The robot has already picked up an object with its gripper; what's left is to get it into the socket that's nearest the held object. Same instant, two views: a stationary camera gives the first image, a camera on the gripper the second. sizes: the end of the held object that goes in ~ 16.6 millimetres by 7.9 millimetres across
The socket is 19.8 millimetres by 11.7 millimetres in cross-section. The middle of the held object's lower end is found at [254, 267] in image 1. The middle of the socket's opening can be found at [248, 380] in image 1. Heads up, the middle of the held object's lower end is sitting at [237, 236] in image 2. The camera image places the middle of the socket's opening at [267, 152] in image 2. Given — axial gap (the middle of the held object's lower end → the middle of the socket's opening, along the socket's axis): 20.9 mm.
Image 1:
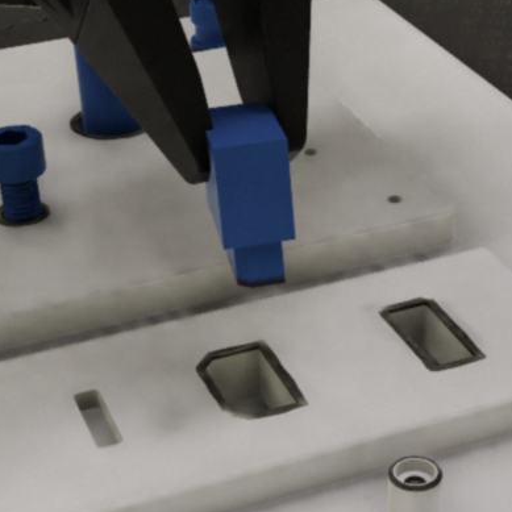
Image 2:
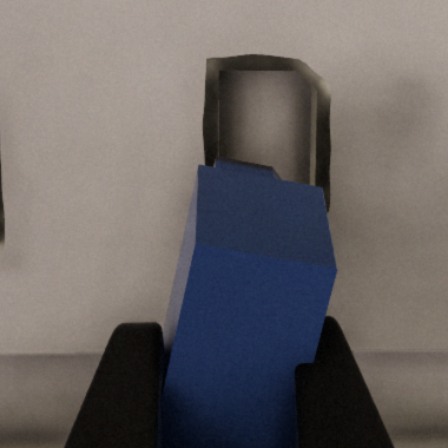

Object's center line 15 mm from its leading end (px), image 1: [246, 186]
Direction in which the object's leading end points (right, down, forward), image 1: [0.08, 0.88, 0.48]
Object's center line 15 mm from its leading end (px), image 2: [239, 304]
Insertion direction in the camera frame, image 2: [-0.08, -0.24, 0.97]
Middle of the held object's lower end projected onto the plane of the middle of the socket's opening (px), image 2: [236, 181]
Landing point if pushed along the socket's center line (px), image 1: [259, 365]
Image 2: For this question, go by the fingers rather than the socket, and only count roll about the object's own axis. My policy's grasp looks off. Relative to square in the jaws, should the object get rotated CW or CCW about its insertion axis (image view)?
CCW
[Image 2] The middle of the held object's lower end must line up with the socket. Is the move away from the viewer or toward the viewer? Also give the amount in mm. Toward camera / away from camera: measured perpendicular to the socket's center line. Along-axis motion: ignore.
3.3 mm toward
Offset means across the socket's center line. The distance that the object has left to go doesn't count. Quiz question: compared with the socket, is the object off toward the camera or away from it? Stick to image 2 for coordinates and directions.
Away from it
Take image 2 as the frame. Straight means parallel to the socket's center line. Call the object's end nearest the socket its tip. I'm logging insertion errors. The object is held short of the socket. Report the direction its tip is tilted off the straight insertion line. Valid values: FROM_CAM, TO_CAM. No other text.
TO_CAM
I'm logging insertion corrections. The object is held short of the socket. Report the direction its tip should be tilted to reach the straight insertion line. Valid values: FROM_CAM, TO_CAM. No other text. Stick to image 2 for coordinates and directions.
FROM_CAM
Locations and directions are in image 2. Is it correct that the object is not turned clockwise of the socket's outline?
No
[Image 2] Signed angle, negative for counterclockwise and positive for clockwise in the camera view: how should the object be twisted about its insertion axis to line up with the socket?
-11°
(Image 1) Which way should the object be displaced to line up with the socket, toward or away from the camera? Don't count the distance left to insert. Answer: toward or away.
toward
